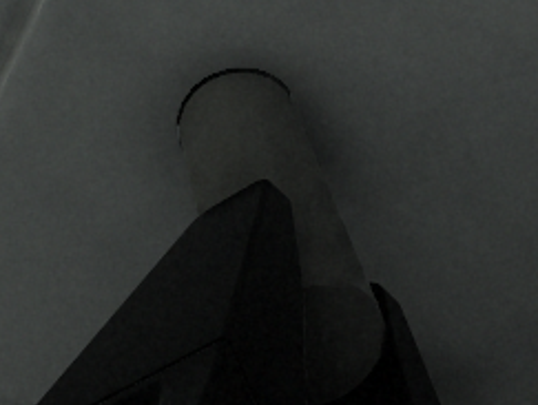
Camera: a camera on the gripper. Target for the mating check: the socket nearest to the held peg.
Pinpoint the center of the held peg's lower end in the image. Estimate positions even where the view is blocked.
(237, 123)
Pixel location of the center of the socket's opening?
(238, 124)
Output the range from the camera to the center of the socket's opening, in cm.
17.6 cm
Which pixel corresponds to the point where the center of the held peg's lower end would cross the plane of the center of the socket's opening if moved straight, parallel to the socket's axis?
(234, 110)
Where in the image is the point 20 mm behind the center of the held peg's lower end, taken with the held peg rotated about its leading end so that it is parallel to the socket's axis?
(258, 199)
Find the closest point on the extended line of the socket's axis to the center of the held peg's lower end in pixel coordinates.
(242, 137)
